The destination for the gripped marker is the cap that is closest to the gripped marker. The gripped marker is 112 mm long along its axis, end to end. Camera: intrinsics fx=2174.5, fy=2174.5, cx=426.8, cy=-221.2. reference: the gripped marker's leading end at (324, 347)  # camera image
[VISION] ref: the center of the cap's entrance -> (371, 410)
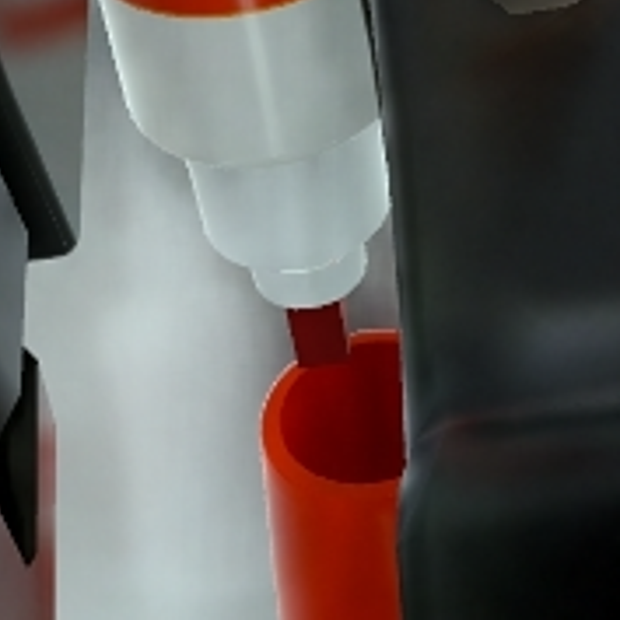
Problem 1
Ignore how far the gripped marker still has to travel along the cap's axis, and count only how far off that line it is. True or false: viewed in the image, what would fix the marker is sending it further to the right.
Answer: True
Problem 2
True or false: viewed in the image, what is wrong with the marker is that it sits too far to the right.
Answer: False
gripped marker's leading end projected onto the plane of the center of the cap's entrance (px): (346, 459)
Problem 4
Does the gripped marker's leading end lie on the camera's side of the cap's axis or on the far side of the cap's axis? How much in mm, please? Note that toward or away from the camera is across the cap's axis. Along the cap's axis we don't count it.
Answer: 4 mm to the camera's side
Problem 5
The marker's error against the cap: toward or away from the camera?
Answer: Toward
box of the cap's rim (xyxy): [280, 342, 463, 483]
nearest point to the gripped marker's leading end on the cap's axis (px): (351, 299)
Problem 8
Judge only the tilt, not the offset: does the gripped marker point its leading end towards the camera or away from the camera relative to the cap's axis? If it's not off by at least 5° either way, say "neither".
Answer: neither
